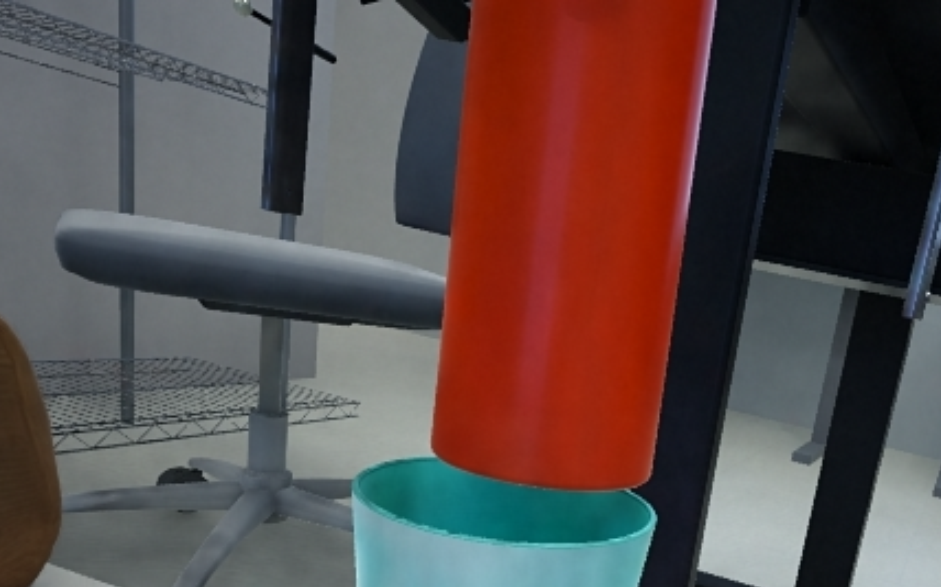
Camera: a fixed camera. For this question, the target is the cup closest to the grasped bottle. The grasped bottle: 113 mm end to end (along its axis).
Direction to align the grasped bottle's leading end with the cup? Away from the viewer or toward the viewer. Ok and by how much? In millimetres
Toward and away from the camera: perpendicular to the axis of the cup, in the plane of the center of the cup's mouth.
0 mm
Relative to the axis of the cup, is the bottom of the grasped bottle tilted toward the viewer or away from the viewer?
Toward
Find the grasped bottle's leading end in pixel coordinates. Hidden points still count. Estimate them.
(543, 465)
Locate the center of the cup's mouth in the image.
(512, 495)
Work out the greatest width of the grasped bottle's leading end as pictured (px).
222 px
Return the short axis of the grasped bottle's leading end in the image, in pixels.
45 px
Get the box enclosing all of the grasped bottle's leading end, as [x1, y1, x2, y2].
[429, 440, 649, 494]
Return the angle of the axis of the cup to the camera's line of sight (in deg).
74°
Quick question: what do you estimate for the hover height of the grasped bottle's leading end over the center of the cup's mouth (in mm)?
6 mm
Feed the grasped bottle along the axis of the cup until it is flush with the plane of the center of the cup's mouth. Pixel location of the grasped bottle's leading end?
(539, 498)
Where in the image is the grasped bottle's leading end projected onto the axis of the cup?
(516, 461)
